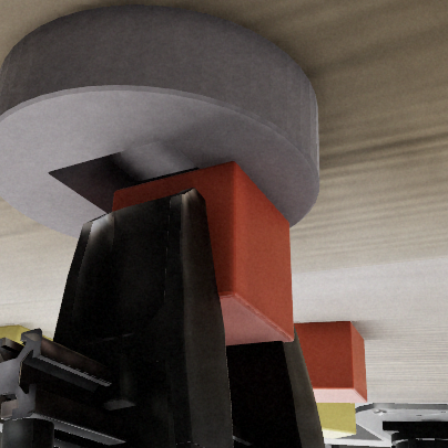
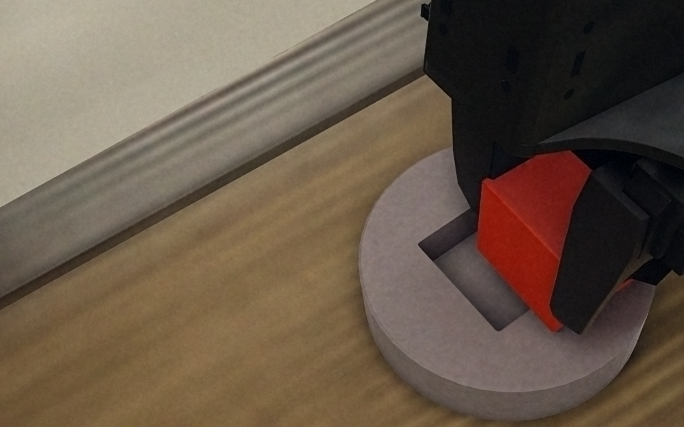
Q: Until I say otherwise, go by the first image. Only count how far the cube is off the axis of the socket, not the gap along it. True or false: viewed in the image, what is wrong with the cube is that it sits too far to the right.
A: True

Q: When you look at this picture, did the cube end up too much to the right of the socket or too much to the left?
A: right

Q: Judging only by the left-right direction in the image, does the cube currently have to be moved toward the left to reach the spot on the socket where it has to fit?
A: Yes

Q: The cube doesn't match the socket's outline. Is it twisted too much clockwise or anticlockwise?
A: clockwise

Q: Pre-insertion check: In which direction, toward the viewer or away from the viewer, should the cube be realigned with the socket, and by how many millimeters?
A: Toward the viewer, 3 mm

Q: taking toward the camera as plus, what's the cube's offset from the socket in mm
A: -3 mm

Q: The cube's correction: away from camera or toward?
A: Toward the camera.

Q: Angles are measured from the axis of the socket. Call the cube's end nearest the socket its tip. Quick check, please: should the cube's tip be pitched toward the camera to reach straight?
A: Yes

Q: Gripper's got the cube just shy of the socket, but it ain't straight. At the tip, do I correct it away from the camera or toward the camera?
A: Toward

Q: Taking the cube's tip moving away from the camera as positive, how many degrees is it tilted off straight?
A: 1.7°

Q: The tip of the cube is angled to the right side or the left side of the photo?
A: It is angled to the left side.

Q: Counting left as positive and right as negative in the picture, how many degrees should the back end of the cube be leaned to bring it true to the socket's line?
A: 1.8°

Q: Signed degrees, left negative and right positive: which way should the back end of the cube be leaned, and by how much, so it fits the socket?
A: -1.8°
